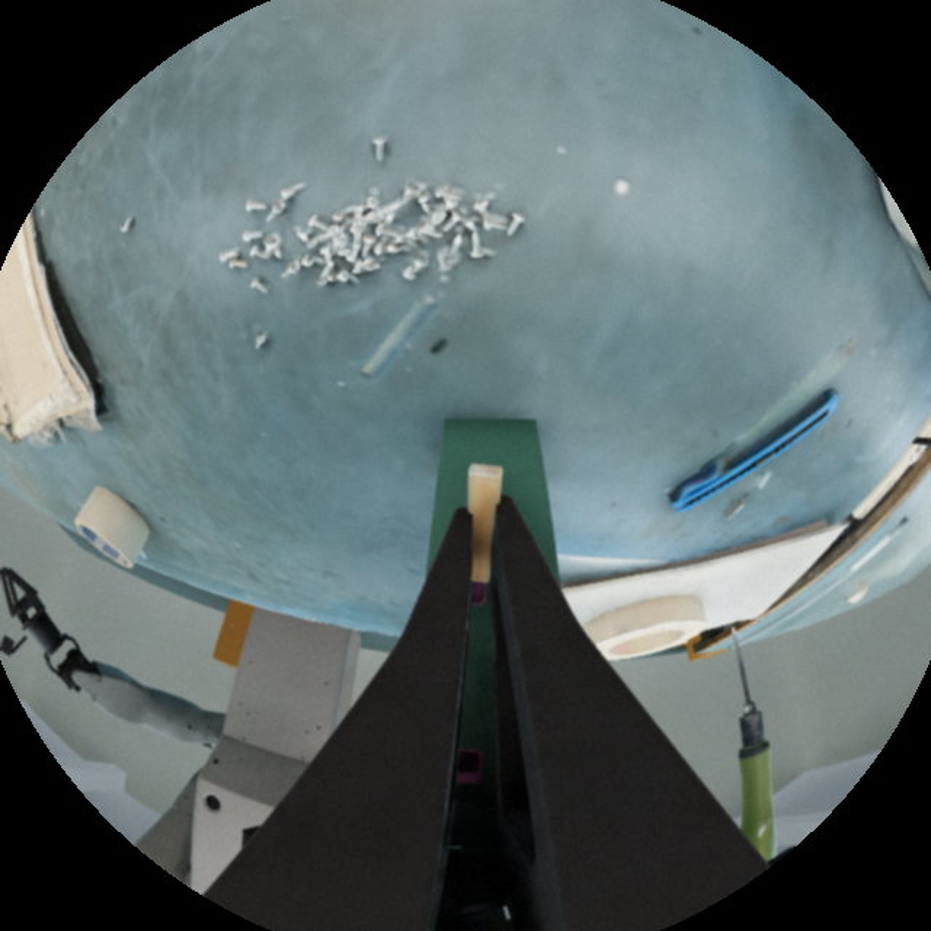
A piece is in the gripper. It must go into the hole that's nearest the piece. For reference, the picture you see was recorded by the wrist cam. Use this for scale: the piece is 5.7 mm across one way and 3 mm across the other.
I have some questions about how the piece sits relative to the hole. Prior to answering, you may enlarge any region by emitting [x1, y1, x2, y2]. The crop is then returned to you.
[410, 490, 560, 640]
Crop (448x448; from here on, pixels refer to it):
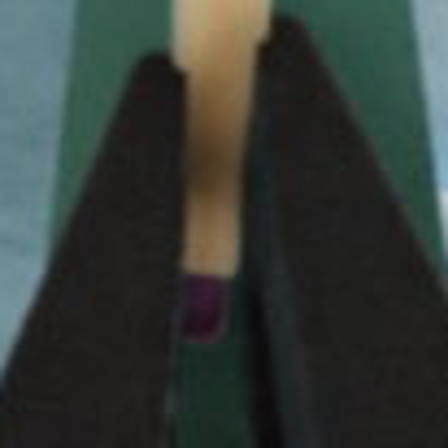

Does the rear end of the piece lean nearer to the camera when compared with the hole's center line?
yes

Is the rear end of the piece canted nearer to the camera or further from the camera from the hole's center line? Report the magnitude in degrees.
2 deg nearer

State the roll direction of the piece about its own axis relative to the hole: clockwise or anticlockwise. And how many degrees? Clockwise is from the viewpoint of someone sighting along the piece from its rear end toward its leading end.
6 deg clockwise

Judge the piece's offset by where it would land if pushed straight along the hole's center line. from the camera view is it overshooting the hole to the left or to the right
to the right

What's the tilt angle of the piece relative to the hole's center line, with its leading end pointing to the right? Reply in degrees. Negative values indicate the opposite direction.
-1

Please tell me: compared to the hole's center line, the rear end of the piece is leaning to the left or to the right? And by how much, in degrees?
1 deg right
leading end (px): [205, 261]
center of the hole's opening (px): [161, 295]
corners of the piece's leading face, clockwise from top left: [176, 243], [238, 250], [235, 280], [171, 273]
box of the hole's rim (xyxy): [100, 254, 220, 337]
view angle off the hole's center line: 24 deg
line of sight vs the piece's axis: 24 deg
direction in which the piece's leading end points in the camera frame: [0.00, 0.67, 0.74]
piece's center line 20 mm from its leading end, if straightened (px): [206, 145]
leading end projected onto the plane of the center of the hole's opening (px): [204, 299]
